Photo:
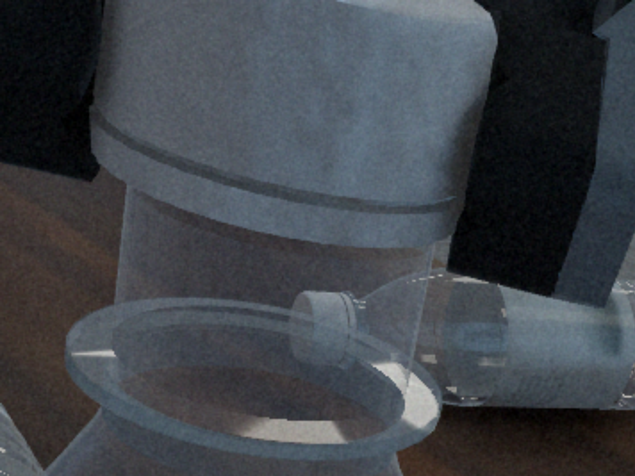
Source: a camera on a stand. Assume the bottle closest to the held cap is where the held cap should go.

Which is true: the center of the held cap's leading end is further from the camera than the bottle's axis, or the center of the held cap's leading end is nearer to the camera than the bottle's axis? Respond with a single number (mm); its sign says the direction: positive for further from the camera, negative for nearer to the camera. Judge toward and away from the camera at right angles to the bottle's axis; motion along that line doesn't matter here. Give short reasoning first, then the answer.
Bottom at (282, 181), bottle at (264, 359)
Gap along the axis ≈ 16.5 mm
Pushed straight on, it lands at (256, 356)
Its miss has a component of 1.4 px further from the camera
Scale that way ≈ 4.02 px/mm
Offset = 1.4 / 4.02 = 0.3 mm
=> 0.3
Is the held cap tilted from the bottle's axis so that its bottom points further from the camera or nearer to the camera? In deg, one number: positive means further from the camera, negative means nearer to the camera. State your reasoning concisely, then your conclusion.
If it were straight, the held cap would be seen about 75° from end-on
It's seen about 75° from end-on
Its rear end leans 75 - 75 = 0°
=> 0
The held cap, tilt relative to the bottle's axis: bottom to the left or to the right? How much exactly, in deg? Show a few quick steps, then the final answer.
Bottom at (282, 181)
10 mm back along its center line: (301, 66)
If it were straight, that would be at (300, 66)
The difference has a component of 1.1 px to the right
At about 12.59 px/mm, that's 1.1 / 12.59 = 0.1 mm
Its rear end leans asin(0.1 / 10) = 1° that way, so its bottom points to the left
=> 1° left
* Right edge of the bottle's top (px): (443, 390)
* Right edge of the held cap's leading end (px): (460, 221)
